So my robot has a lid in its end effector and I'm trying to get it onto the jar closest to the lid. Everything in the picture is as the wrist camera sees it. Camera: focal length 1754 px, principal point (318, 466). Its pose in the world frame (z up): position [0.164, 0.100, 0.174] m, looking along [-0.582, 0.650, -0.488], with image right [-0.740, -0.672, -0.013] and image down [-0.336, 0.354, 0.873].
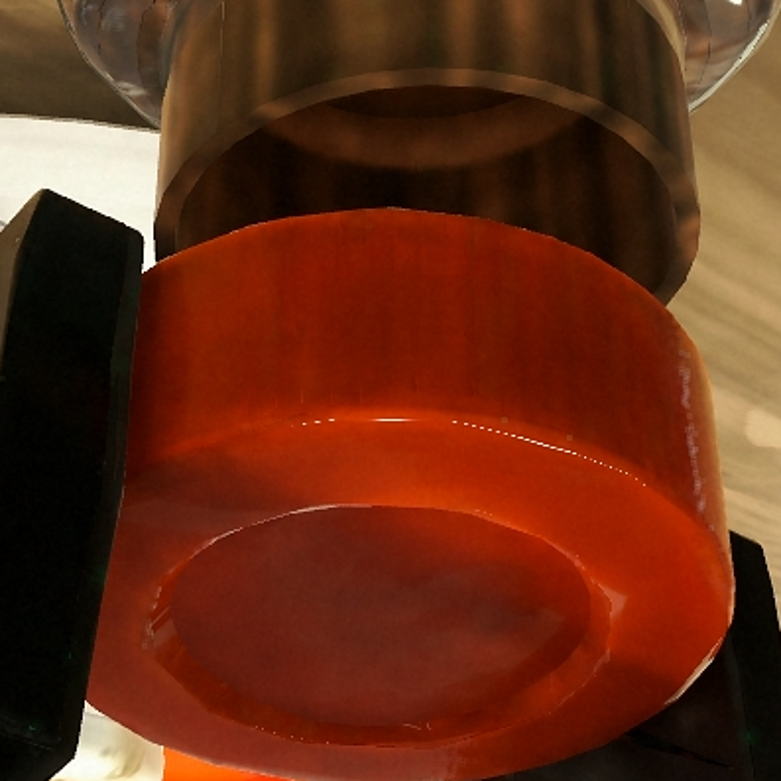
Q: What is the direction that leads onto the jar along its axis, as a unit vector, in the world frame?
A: [0.00, 0.00, -1.00]
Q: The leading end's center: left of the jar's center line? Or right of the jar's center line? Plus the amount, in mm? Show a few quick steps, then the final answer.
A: Leading end at (378, 440), jar at (424, 254)
Gap along the axis ≈ 12.1 mm
Pushed straight on, it lands at (377, 290)
Its miss has a component of 47.5 px left
Scale that way ≈ 14.47 px/mm
Offset = 47.5 / 14.47 = 3.3 mm
So: Left, 3.3 mm
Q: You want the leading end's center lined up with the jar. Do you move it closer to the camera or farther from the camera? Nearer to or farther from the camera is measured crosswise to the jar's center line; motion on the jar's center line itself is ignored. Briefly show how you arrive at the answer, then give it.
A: Leading end at (378, 440), jar at (424, 254)
Gap along the axis ≈ 12.1 mm
Pushed straight on, it lands at (377, 290)
Its miss has a component of 35.0 px farther from the camera
Scale that way ≈ 8.44 px/mm
Offset = 35.0 / 8.44 = 4.1 mm
So: Closer
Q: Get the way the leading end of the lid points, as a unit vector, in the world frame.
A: [-0.09, 0.09, -0.99]
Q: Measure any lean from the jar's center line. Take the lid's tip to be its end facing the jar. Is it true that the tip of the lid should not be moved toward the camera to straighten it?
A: No
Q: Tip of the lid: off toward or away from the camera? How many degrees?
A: Away, 7°
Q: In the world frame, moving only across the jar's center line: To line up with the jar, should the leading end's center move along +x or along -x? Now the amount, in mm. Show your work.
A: Move right ≈ 3.3 mm, along [-0.71, -0.71, 0.00]
Move farther from the camera ≈ -4.1 mm, along [-0.71, 0.71, 0.00]
x: 3.3 × -0.71 + -4.1 × -0.71 = 0.6 mm
So: +x, 0.6 mm
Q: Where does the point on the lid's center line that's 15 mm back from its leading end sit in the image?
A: (378, 632)
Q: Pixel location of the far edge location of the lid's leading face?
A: (383, 613)
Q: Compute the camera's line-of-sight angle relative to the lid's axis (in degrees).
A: 53°
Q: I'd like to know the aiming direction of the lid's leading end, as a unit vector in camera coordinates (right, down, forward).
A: [0.02, -0.80, 0.59]
